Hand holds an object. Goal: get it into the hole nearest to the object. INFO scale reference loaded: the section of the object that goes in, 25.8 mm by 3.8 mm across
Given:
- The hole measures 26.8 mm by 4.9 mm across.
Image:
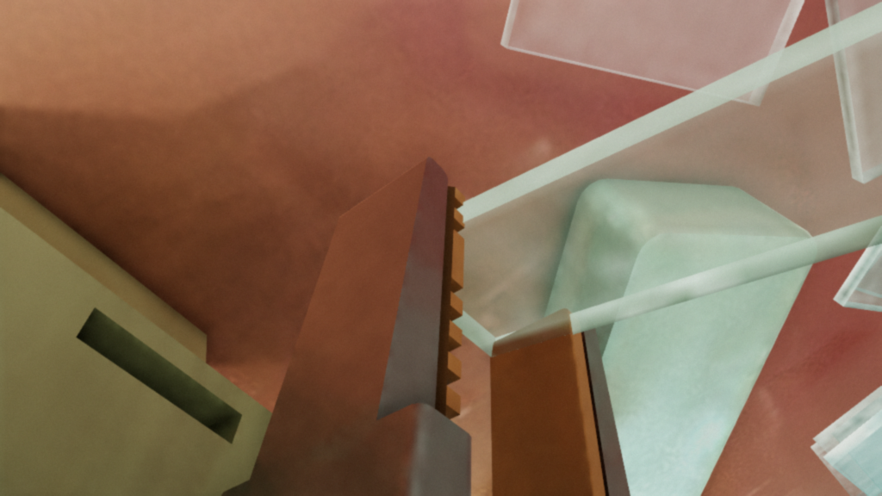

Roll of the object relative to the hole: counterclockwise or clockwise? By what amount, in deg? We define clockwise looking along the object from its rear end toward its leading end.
counterclockwise, 2°
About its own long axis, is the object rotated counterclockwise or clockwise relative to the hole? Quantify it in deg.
counterclockwise, 2°
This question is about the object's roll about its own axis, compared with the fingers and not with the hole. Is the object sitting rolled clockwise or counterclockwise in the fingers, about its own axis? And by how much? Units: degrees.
counterclockwise, 1°
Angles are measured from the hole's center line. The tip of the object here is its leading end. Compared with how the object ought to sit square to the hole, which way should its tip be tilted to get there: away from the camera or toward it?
Toward it
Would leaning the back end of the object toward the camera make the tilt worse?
Yes
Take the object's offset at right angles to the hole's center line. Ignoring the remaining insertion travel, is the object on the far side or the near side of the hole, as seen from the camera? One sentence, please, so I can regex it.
It is on the far side.
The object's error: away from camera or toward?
Away from the camera.
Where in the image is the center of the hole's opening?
(167, 379)
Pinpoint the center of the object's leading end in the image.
(440, 303)
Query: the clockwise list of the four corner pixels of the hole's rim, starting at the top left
(94, 307), (242, 414), (231, 444), (76, 337)
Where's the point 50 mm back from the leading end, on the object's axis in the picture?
(810, 161)
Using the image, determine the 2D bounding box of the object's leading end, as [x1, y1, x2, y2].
[374, 241, 495, 358]
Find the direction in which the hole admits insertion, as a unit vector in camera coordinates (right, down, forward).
[-0.84, 0.33, 0.43]
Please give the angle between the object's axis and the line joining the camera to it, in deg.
53°
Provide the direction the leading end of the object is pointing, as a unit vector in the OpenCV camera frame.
[-0.75, 0.33, 0.58]
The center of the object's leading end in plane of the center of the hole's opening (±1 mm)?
no
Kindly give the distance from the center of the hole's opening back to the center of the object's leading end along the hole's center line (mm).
32 mm
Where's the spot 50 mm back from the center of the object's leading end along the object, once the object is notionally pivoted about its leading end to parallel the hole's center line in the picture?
(815, 169)
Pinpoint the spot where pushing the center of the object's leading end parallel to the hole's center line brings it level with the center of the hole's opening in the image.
(278, 360)
